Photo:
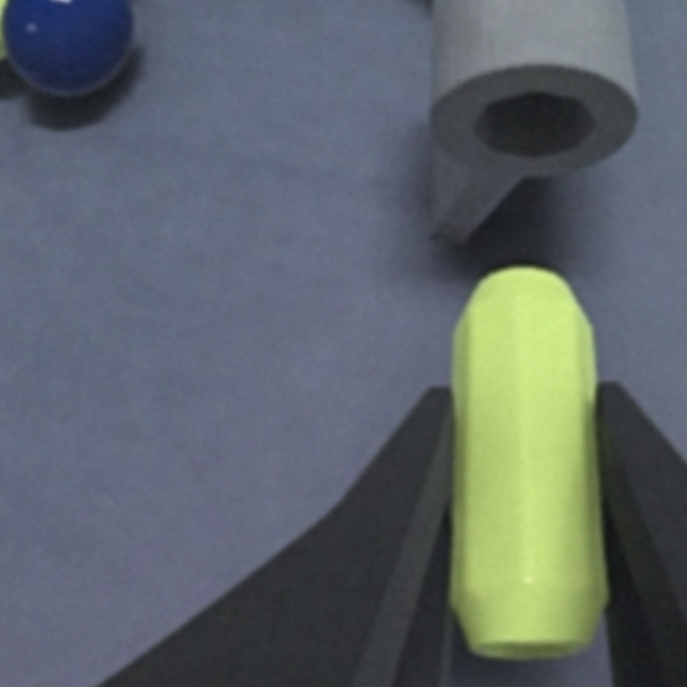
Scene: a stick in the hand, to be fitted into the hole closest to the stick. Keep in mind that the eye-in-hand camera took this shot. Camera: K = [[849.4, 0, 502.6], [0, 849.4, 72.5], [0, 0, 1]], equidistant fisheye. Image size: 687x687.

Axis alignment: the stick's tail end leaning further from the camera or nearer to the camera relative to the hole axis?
Nearer
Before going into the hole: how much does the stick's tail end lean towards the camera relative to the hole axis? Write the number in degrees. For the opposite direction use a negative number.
+12
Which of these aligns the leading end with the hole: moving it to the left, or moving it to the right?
Right
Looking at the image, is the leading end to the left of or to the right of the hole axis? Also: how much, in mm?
Left, 3 mm
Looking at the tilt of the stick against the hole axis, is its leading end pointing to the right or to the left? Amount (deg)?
0°
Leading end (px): (521, 293)
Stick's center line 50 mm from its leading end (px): (529, 640)
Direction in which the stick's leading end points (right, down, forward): [-0.01, -0.67, 0.74]
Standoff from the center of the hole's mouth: 29 mm
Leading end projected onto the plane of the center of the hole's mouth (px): (516, 126)
